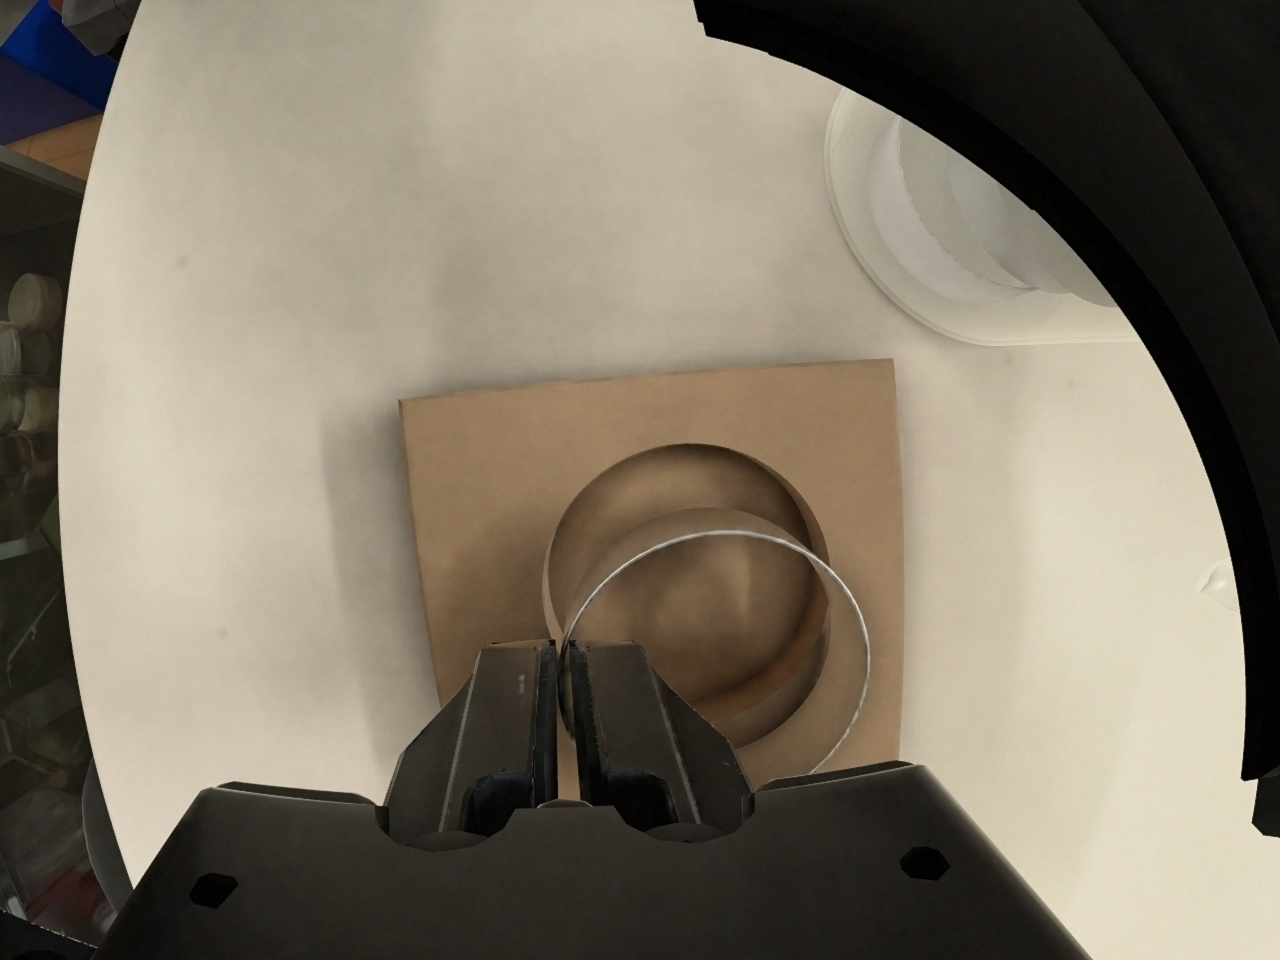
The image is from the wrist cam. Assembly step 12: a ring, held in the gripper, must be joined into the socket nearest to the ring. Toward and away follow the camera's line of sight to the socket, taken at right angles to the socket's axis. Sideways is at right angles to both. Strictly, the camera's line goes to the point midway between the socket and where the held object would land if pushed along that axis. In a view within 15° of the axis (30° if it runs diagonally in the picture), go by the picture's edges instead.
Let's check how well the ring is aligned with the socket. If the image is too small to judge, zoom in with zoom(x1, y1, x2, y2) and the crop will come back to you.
zoom(370, 280, 1030, 940)
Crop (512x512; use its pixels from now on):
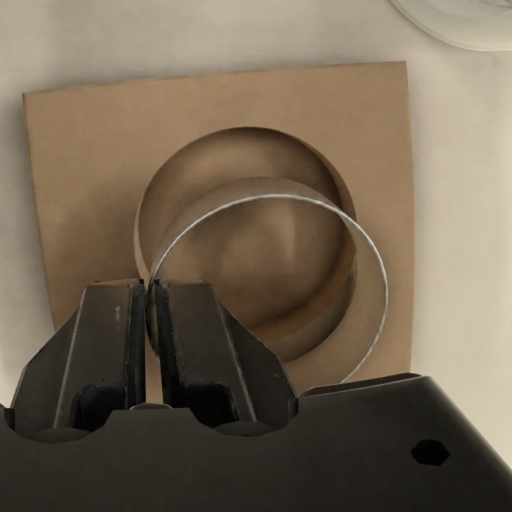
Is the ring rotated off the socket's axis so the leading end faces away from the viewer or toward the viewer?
toward
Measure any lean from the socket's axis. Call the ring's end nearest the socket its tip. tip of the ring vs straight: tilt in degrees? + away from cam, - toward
-3°
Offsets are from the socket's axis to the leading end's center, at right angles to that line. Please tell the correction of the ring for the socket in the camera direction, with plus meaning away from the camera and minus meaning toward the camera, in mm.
-9.0 mm
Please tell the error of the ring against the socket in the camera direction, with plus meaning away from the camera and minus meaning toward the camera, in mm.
+9.0 mm
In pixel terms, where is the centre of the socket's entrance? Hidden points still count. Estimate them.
[247, 241]
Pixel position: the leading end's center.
[258, 281]
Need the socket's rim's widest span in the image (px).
225
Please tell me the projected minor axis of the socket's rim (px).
215
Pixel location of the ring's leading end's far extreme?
[291, 363]
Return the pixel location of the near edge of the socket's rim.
[205, 135]
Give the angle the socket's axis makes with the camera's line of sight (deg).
16
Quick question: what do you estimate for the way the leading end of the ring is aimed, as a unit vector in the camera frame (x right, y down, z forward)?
[-0.05, -0.14, 0.99]
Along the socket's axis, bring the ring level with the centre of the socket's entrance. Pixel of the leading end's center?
[257, 279]
